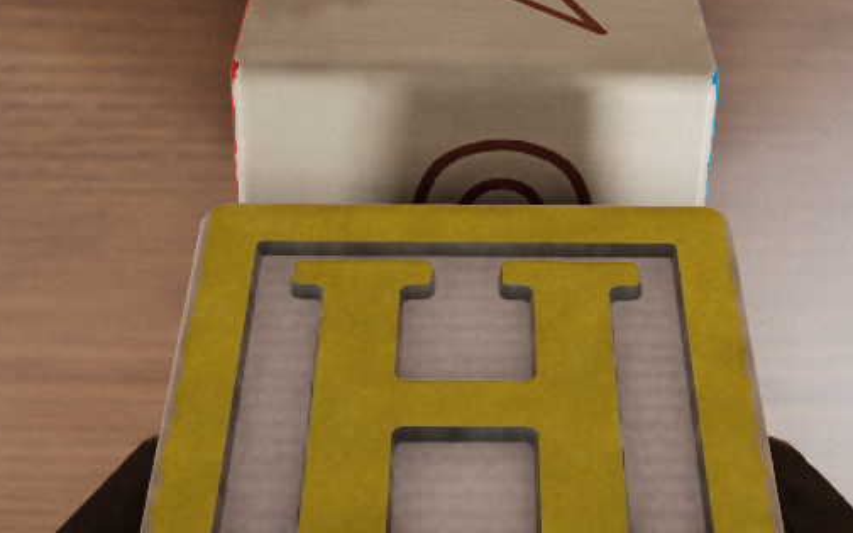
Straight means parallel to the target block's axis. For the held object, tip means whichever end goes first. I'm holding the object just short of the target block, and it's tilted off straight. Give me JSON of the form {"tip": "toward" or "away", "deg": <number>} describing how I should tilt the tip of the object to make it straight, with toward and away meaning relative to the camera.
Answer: {"tip": "away", "deg": 8.6}
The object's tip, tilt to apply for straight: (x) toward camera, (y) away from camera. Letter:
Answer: y
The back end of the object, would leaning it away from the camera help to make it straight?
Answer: No
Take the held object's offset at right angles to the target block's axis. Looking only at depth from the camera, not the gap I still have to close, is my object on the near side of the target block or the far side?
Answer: It's on the far side.
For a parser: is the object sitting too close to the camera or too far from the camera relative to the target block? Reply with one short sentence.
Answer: It is too far from the camera.
